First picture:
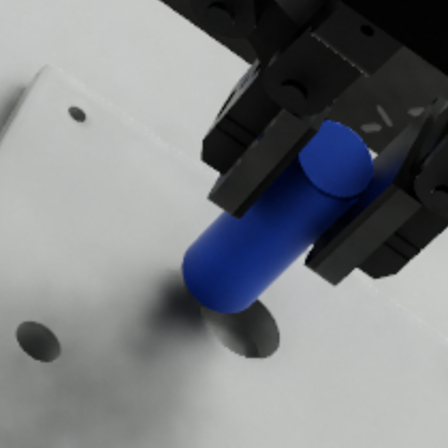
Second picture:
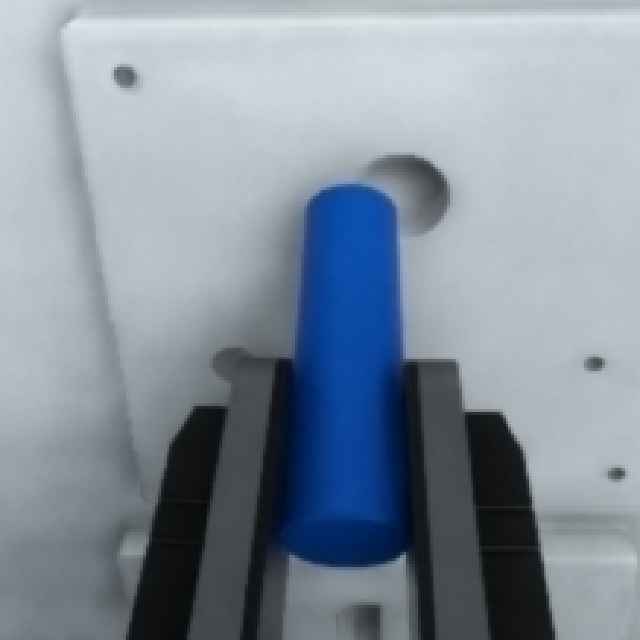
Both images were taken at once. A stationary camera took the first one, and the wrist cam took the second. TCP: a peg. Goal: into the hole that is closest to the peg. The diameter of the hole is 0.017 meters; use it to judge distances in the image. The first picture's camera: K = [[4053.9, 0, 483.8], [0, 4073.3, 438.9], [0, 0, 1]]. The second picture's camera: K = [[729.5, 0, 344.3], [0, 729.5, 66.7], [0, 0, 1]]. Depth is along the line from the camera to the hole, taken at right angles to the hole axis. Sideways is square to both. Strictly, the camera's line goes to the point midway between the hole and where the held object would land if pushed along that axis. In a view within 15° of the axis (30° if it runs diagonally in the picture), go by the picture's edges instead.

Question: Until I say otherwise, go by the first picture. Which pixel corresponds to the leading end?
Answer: (219, 276)
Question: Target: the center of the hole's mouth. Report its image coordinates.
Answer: (240, 321)
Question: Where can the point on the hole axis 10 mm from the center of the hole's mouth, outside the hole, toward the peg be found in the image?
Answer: (268, 288)
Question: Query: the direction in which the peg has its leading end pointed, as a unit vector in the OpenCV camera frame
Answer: [-0.47, 0.39, 0.79]
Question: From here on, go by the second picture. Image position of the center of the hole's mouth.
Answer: (399, 198)
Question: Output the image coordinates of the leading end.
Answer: (350, 214)
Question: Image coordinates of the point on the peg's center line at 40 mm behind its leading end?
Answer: (347, 462)
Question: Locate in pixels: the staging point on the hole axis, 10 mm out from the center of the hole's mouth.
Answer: (402, 232)
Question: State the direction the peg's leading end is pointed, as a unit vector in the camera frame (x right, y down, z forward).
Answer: [0.02, -0.62, 0.79]
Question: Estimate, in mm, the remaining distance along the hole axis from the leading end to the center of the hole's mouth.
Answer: 6 mm
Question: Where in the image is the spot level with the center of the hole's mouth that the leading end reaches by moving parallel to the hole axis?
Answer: (351, 196)
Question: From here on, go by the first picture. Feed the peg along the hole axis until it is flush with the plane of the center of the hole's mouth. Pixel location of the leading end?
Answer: (204, 293)
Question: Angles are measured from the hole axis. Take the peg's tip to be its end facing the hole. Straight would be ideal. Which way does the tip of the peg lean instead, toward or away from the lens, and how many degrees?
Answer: Away from the lens, 16°
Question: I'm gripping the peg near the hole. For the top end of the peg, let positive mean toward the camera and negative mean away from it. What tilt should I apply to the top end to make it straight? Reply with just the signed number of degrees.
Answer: -16
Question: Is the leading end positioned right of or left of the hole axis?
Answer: Left
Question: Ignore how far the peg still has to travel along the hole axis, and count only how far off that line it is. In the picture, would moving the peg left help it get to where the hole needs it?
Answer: No
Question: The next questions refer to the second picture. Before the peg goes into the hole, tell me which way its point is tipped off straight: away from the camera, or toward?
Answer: Toward
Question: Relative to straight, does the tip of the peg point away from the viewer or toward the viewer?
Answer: toward
